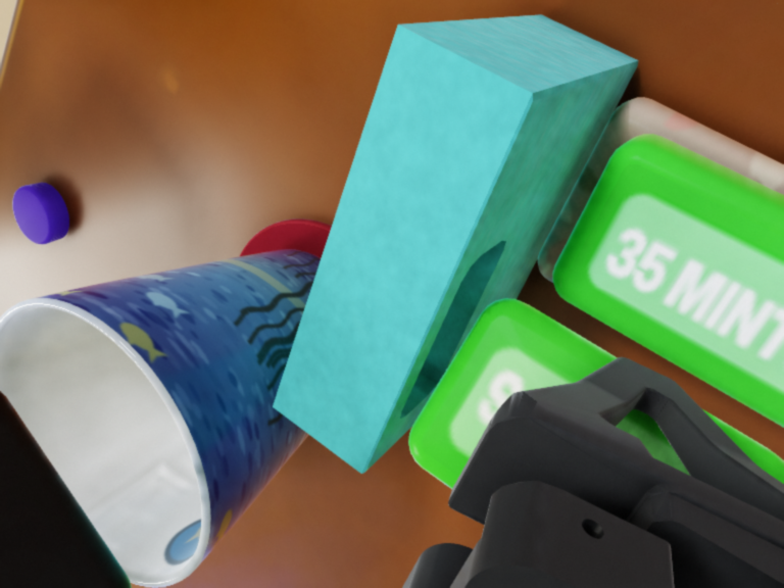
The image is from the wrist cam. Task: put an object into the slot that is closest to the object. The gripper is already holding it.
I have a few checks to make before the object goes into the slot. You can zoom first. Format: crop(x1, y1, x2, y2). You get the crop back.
crop(230, 148, 670, 588)
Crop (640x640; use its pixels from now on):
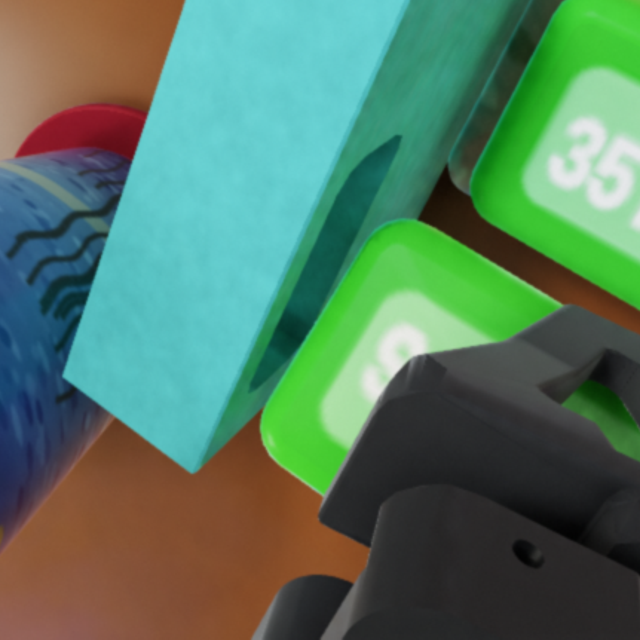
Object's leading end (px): (322, 321)
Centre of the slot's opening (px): (323, 268)
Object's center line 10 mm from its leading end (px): (369, 352)
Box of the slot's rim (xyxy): [240, 125, 410, 404]
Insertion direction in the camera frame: [-0.80, -0.52, 0.30]
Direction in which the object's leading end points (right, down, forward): [-0.80, -0.51, 0.30]
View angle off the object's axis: 80 degrees
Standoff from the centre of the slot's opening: 5.2 mm
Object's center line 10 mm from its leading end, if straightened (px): (369, 352)
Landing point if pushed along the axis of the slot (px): (299, 305)
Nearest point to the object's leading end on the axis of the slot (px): (347, 283)

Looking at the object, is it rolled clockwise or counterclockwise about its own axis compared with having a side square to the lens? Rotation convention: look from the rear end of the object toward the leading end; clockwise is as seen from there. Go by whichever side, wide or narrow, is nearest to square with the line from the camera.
Counterclockwise

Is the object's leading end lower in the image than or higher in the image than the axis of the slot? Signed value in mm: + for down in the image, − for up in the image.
8.1

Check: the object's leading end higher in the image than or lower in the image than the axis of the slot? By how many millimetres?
Lower, 8.1 mm

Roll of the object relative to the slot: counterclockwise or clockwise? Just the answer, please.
Clockwise
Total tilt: 1 degree
